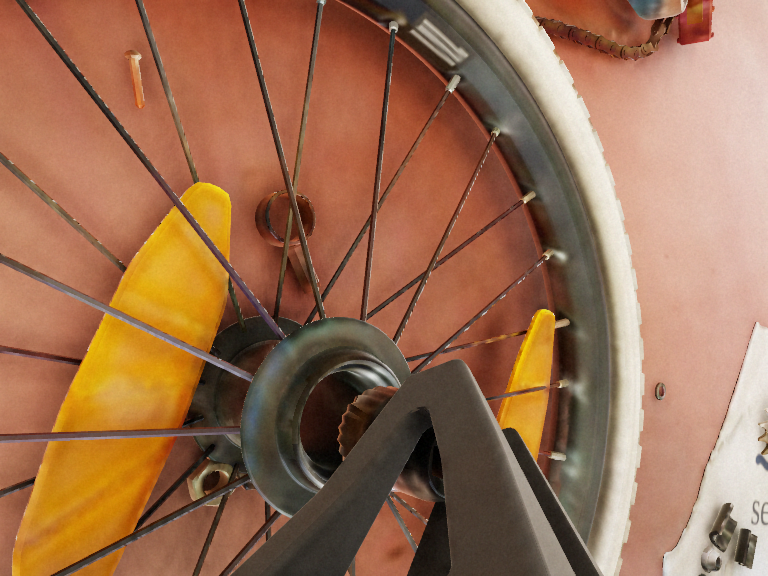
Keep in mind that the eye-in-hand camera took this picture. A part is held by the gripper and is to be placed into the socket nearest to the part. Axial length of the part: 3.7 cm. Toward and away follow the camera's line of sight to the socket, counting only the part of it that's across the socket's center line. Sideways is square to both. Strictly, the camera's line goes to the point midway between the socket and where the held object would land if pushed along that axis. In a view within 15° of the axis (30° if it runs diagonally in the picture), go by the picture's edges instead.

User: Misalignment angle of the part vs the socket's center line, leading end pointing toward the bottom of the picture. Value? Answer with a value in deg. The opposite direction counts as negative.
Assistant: +1

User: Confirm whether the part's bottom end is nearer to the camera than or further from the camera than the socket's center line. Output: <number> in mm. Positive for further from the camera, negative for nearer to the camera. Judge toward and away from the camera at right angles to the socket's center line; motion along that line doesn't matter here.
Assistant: -4.0
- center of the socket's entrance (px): [355, 424]
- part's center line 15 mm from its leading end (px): [410, 443]
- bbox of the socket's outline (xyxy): [300, 362, 403, 486]
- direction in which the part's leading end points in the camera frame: [-0.59, 0.03, 0.80]

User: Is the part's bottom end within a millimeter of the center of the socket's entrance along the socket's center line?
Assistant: no
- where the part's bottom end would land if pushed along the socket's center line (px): [343, 421]
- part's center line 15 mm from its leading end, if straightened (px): [410, 444]
